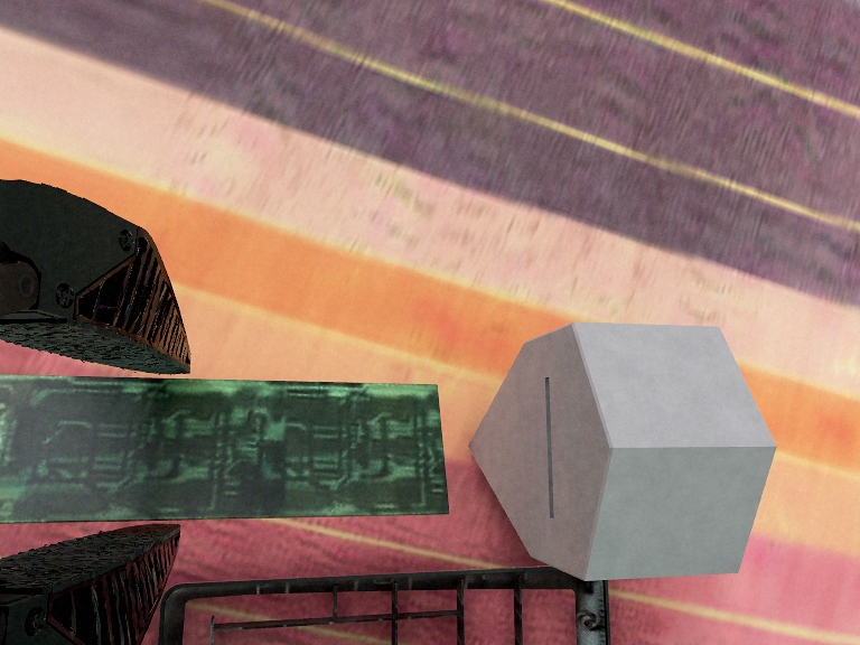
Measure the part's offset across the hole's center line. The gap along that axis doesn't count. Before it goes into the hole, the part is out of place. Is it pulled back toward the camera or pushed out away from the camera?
Pushed out
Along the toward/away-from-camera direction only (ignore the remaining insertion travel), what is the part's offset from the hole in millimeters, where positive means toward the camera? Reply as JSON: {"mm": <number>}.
{"mm": -2.5}
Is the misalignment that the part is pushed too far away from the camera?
Yes
